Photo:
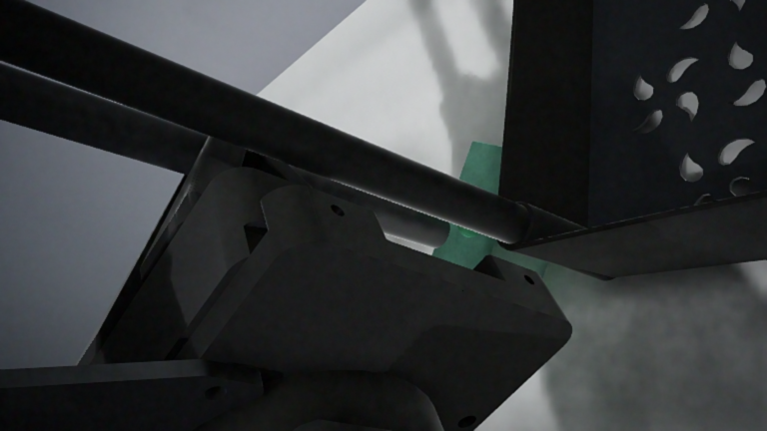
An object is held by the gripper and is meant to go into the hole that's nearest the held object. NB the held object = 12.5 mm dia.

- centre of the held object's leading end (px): [438, 231]
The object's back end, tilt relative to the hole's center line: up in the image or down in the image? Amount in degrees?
1 degree down
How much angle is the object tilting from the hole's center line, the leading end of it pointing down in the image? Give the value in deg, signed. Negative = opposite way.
-1
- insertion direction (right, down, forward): [0.77, 0.26, 0.58]
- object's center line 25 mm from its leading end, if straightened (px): [384, 213]
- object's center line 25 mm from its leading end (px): [386, 215]
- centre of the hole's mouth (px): [474, 213]
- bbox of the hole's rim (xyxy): [456, 189, 492, 237]
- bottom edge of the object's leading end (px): [432, 248]
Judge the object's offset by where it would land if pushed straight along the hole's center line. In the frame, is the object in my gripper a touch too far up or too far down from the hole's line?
down
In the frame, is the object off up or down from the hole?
down
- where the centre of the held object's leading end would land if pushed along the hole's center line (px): [464, 240]
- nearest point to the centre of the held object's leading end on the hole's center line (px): [448, 203]
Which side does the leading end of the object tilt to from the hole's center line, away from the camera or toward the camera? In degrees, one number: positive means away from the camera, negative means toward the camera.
+3
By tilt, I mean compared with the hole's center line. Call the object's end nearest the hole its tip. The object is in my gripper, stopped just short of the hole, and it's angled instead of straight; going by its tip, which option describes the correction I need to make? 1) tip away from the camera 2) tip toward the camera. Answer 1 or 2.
2
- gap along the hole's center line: 13.4 mm
